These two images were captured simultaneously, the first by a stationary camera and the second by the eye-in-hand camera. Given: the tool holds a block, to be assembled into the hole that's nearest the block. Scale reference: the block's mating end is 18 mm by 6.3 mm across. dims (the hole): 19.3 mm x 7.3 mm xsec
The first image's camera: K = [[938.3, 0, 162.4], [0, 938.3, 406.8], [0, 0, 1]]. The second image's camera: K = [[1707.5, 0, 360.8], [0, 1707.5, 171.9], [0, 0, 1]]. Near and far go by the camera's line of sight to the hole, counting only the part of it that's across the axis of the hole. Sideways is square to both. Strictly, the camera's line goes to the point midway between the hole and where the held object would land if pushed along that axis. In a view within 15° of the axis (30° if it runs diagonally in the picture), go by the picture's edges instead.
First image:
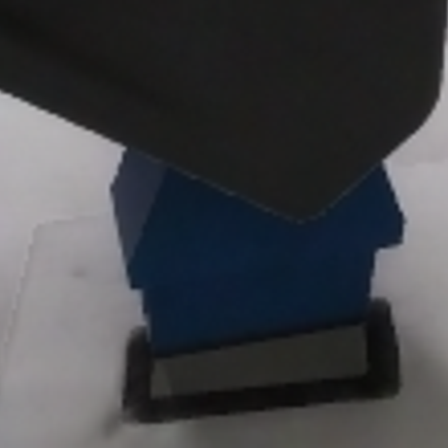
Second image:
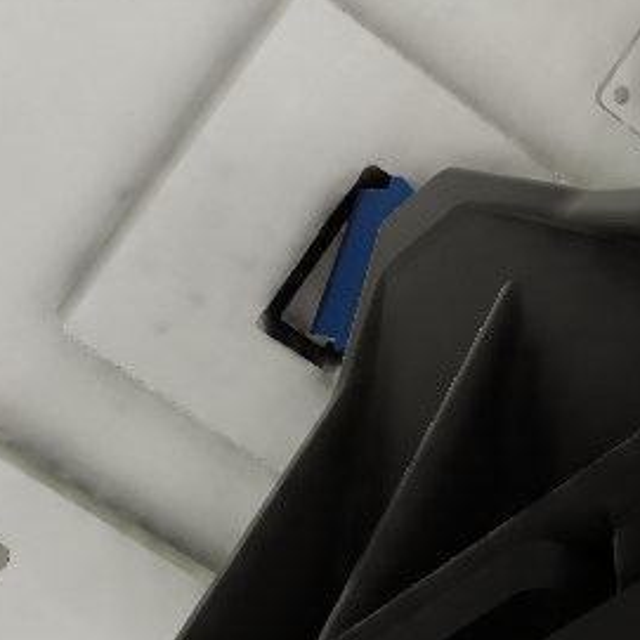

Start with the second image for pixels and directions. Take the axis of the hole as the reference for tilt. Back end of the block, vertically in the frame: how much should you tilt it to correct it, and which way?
10°, down
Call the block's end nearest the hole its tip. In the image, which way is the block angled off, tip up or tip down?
Tip down
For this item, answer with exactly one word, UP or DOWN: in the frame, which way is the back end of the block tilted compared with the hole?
UP
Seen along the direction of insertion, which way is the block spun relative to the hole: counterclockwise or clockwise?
It's spun counterclockwise.
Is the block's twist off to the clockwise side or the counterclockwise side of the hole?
counterclockwise
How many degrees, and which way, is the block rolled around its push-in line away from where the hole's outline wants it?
13° counterclockwise.
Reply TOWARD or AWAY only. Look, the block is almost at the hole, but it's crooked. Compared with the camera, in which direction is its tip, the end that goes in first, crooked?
TOWARD
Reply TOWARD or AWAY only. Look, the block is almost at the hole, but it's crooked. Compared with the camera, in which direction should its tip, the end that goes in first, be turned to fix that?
AWAY
